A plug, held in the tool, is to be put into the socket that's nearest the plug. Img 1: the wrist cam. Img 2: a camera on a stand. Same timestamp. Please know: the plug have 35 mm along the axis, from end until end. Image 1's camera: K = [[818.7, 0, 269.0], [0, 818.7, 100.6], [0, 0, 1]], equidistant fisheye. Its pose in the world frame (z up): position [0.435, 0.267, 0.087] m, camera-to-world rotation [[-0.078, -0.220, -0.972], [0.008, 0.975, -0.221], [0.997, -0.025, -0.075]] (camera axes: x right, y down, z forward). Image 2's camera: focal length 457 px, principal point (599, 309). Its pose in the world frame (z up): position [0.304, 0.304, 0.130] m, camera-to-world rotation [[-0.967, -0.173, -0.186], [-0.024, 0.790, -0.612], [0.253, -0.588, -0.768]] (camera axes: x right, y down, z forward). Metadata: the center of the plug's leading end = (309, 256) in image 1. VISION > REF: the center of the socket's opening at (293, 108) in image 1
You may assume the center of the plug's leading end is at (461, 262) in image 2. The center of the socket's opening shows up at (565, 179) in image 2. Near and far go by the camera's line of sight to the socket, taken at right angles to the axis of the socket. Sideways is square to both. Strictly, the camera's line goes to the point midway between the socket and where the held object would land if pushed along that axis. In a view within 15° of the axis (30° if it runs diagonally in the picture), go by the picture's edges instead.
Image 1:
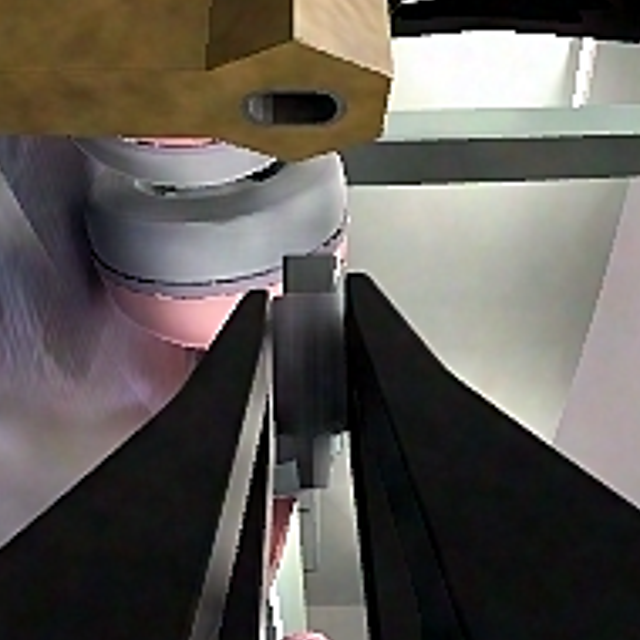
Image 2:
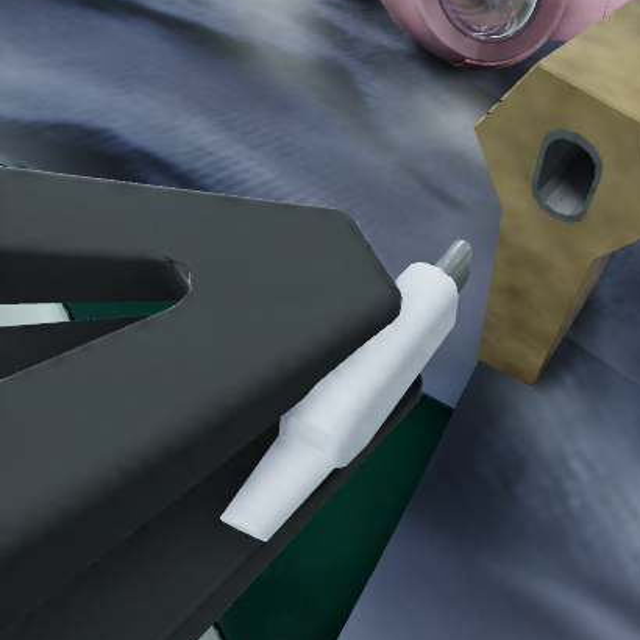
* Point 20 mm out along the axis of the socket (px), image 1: (292, 213)
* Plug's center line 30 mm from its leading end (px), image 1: (313, 457)
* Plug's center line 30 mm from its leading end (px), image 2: (286, 477)
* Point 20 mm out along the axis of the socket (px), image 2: (505, 246)
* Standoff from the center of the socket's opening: 28.3 mm
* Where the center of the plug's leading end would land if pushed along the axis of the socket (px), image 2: (558, 162)
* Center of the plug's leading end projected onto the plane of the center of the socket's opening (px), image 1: (308, 102)
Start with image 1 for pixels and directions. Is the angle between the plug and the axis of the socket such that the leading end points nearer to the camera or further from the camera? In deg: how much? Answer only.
Nearer, 5°
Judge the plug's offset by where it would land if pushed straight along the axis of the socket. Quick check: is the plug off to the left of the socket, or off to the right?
It's off to the right.
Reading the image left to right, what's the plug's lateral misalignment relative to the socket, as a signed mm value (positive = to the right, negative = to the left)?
+2.6 mm
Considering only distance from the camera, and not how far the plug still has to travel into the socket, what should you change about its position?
Move it farther from the camera
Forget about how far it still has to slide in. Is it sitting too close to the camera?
Yes
